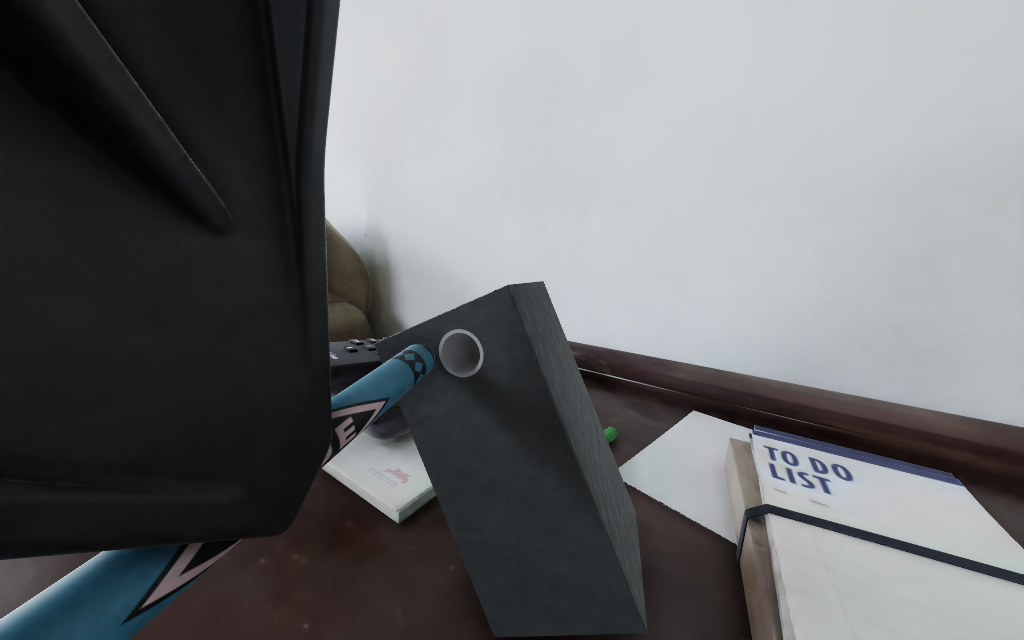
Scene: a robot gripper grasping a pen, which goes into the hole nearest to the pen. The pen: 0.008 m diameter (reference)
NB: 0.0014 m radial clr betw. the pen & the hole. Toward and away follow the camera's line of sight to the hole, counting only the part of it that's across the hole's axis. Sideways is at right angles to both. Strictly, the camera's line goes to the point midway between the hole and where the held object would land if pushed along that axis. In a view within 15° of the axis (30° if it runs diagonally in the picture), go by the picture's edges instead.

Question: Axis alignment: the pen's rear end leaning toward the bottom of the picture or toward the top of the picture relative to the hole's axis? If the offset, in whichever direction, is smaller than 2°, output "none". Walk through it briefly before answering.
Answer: Leading end at (425, 354)
50 mm back along its center line: (194, 533)
If it were straight, that would be at (166, 466)
The difference has a component of 74.2 px toward the bottom of the picture
At about 9.19 px/mm, that's 74.2 / 9.19 = 8.1 mm
Its rear end leans asin(8.1 / 50) = 9° that way, so its leading end points toward the top of the picture
Answer: Down

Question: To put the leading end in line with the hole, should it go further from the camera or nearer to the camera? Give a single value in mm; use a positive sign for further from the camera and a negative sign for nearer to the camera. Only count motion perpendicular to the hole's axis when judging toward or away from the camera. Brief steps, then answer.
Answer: Leading end at (425, 354), hole at (460, 353)
Gap along the axis ≈ 3.9 mm
Pushed straight in, it lands at (433, 351)
Its miss has a component of 23.6 px further from the camera
Scale that way ≈ 3.32 px/mm
Offset = 23.6 / 3.32 = 7.1 mm
Answer: -7.1

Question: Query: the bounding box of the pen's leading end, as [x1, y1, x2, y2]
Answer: [413, 342, 437, 366]

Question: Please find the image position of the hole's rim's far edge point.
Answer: (444, 361)

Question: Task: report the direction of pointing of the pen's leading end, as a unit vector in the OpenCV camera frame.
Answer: [0.26, -0.30, 0.92]

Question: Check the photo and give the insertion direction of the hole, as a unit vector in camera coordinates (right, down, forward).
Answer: [0.30, -0.14, 0.94]
